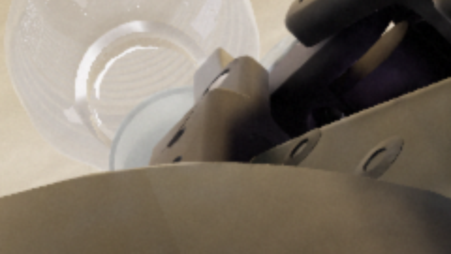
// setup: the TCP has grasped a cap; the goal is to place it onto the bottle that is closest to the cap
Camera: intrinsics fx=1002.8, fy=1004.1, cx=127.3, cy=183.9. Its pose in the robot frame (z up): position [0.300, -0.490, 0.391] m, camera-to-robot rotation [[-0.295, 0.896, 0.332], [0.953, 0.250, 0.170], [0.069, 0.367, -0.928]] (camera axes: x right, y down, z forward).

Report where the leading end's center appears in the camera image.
(186, 158)

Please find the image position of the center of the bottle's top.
(146, 94)

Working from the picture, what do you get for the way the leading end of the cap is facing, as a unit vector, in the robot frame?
[-0.05, -0.03, -1.00]

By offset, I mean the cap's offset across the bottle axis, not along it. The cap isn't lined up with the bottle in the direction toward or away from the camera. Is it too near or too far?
Too far

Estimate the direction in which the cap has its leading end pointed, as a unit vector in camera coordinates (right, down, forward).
[-0.09, -0.42, 0.90]

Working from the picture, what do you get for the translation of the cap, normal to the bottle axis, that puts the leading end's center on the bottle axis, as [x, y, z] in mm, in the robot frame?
[-0.6, -4.8, 0.0]

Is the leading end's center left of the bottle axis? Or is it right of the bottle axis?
Right

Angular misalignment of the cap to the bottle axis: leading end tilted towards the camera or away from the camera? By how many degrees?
3° towards

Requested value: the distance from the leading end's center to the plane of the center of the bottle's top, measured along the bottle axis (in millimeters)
34.9

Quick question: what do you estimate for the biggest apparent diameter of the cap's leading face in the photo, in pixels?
157

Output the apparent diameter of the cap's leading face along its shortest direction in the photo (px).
141
